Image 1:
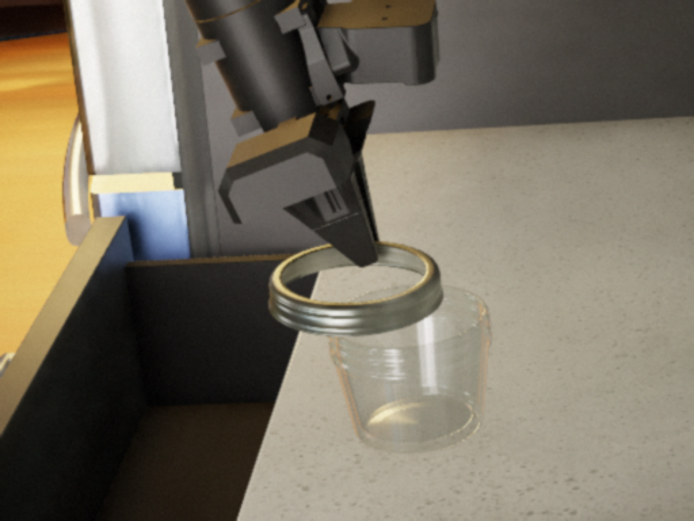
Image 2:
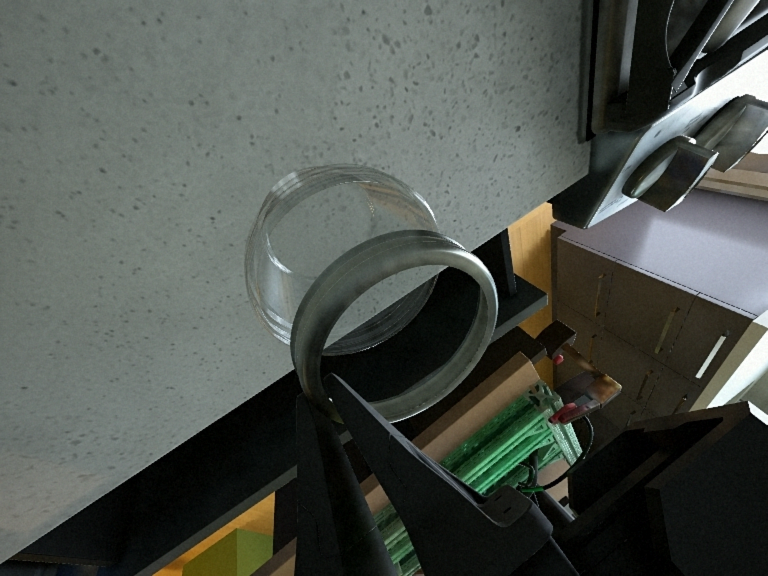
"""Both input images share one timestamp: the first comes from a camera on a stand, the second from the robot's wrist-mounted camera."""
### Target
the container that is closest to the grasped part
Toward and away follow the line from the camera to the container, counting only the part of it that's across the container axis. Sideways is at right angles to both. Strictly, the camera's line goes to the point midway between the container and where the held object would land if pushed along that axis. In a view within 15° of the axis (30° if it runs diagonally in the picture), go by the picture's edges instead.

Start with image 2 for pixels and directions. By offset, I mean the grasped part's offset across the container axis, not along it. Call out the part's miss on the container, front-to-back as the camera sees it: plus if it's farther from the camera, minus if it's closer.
+25.5 mm

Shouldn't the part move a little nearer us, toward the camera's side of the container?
Yes

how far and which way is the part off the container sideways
1.1 mm right

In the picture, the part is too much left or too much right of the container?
Too much right

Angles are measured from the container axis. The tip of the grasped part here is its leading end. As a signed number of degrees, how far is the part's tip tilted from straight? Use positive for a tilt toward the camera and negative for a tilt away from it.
-2°

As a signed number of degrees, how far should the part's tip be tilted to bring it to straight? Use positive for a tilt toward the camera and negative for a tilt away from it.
+2°
